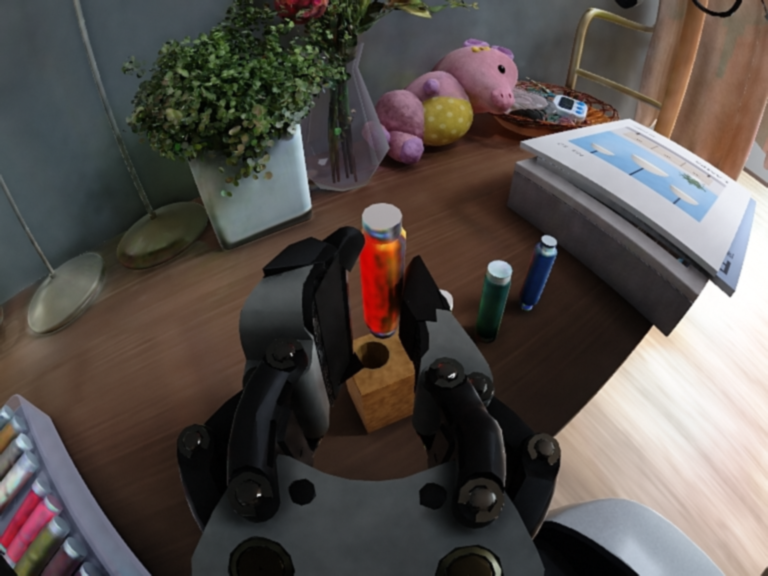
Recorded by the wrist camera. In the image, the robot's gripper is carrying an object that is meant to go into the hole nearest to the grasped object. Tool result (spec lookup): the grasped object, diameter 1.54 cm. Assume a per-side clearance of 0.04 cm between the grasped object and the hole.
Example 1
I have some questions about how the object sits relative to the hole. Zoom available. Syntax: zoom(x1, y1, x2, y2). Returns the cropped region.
zoom(270, 210, 450, 390)
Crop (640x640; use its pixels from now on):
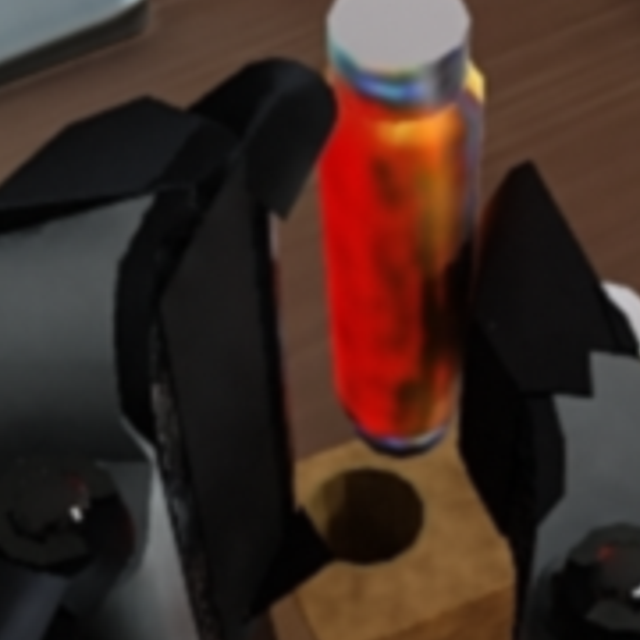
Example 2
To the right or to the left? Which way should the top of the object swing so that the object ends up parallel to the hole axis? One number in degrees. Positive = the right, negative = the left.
-1
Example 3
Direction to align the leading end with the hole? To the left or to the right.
Left
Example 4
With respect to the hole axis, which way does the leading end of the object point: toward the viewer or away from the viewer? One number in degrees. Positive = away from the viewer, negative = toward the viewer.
6
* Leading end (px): (401, 416)
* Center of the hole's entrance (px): (365, 515)
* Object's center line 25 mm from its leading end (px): (400, 292)
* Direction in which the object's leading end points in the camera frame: [0.00, 0.62, 0.79]
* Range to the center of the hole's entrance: 17.5 cm
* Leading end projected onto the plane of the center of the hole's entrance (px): (405, 512)
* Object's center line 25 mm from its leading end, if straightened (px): (395, 275)
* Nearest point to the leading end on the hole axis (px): (357, 418)
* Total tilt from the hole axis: 6°
